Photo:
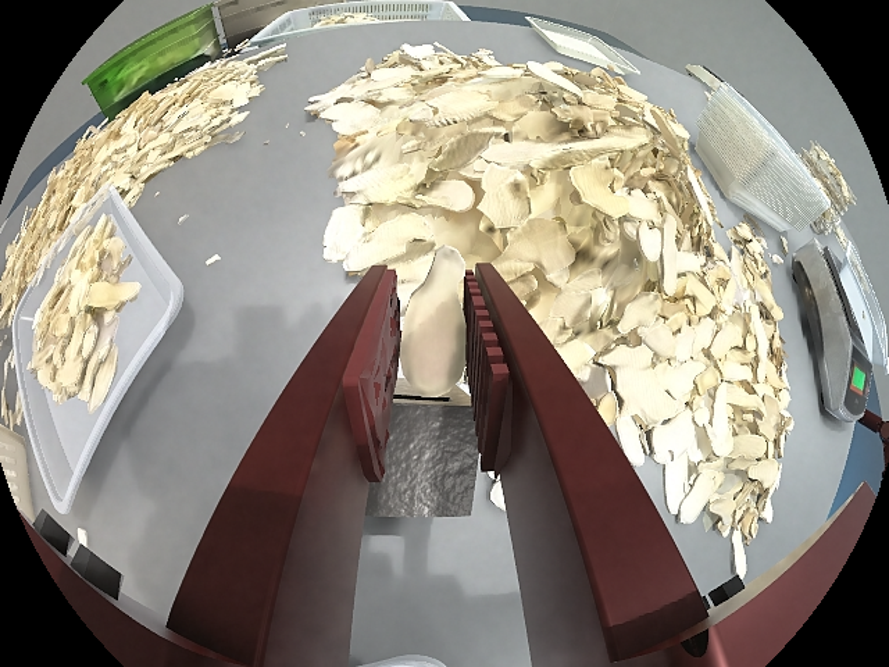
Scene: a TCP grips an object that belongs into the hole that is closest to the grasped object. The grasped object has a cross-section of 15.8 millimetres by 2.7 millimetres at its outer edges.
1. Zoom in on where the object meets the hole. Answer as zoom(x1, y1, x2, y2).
zoom(300, 230, 590, 520)
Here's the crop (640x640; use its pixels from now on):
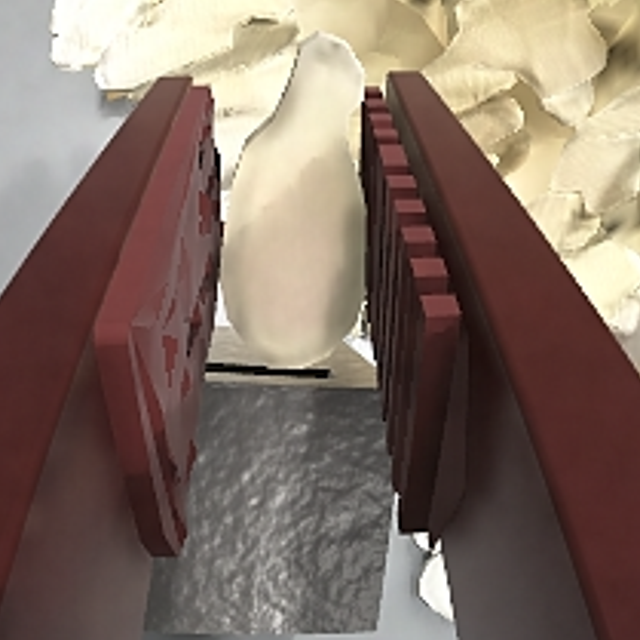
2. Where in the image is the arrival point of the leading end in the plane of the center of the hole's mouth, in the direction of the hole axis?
(286, 383)
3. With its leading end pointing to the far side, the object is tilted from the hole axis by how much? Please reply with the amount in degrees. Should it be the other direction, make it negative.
+14
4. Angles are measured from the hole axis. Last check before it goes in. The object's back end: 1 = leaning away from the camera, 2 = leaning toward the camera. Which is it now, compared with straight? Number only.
2
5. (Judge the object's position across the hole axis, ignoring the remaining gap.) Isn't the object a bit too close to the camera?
Yes
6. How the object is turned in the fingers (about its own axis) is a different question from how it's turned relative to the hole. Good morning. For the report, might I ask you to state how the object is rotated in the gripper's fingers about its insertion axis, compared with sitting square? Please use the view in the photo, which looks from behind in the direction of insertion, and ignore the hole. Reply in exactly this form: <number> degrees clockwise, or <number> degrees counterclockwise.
7 degrees counterclockwise
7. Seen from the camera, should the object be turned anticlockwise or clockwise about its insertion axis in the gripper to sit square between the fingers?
Clockwise
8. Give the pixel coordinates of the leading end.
(288, 363)
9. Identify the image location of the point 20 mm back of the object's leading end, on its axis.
(308, 182)
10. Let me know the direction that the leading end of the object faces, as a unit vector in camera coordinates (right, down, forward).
[-0.11, 0.96, 0.25]
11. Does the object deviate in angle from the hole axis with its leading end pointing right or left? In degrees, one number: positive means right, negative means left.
-1
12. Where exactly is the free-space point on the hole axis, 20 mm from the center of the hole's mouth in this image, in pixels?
(269, 198)
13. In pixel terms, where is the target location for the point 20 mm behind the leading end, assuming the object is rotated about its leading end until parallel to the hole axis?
(303, 179)
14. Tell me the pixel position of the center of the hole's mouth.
(256, 370)
